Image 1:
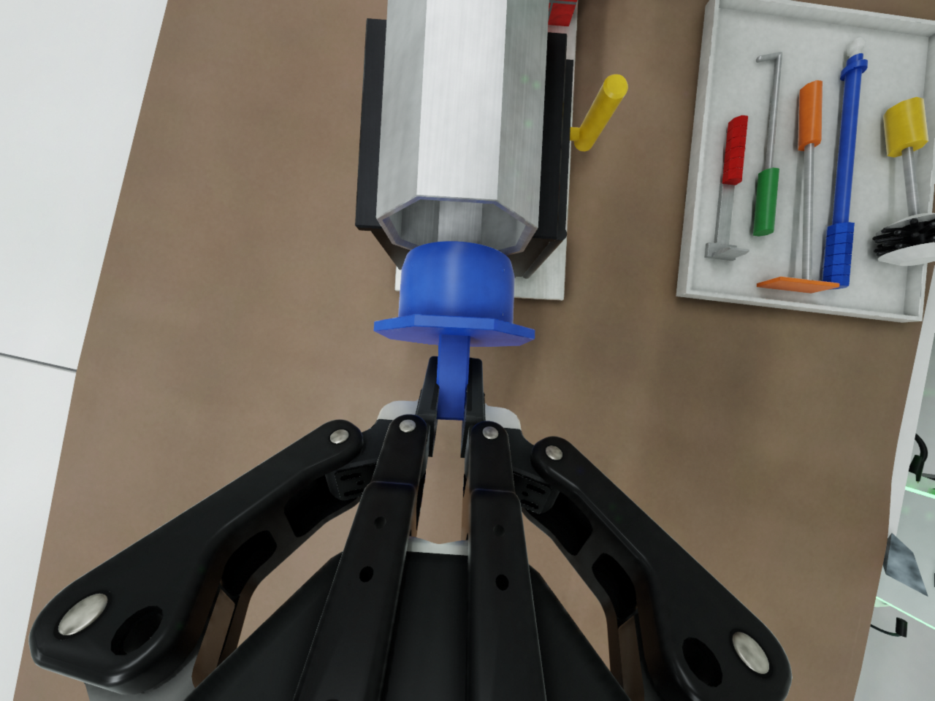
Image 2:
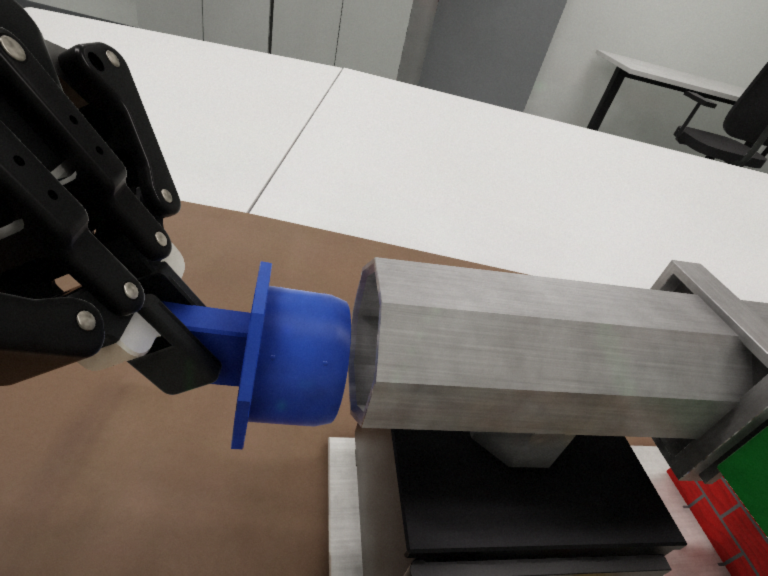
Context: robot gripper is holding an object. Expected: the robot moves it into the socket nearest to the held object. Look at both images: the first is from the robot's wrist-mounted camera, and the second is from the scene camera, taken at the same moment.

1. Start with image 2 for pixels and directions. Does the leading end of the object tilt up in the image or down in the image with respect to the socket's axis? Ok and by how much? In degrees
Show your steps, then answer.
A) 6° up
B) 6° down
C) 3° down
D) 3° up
Leading end at [337, 360]
30 mm back along its center line: [255, 351]
If it were straight, that would be at [254, 355]
The difference has a component of 3.8 px up in the image
At about 2.8 px/mm, that's 3.8 / 2.8 = 1.4 mm
Its rear end leans asin(1.4 / 30) = 3° that way, so its leading end points down in the image
Answer: C
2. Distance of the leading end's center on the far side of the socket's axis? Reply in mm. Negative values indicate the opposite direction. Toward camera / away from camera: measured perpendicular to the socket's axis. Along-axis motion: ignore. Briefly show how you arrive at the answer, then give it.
Image 2: leading end at [337, 360], socket at [361, 339]
Image 1: leading end at [458, 264], socket at [457, 237]
Let g be the gap along the axis, d the offset away from image 2's camera, and s the offset downward in image 2
s ≈ 8.3 mm
In image 2 it looks 8.7 mm out along the axis: 0.98 g + 0.17 d = 8.7
In image 1 it looks 1.1 mm across the axis (right is positive): -0.66 d + 0.75 s = 1.1
Solving: g = 7.5 mm, d = 7.8 mm
Answer: +7.8
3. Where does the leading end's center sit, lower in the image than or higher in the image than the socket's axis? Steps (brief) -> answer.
Leading end at [337, 360], socket at [361, 339]
Gap along the axis ≈ 7.5 mm
Pushed straight in, it lands at [356, 361]
Its miss has a component of 22.3 px down in the image
Scale that way ≈ 2.7 px/mm
Offset = 22.3 / 2.7 = 8.3 mm
Answer: Lower
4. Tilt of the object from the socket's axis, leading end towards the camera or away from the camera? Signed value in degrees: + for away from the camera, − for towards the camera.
+3
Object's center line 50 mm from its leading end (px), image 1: [453, 379]
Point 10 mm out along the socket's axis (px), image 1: [456, 262]
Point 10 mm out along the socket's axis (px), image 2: [334, 337]
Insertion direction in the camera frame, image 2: [0.97, 0.10, 0.21]
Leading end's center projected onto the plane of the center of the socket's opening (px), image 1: [459, 247]
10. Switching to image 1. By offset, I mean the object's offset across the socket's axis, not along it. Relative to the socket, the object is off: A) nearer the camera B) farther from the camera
B
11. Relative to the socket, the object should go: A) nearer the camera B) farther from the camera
A
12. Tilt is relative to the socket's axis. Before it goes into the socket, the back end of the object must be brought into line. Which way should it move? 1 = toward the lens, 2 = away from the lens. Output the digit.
2
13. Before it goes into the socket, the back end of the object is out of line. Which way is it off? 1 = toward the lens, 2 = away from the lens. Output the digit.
1
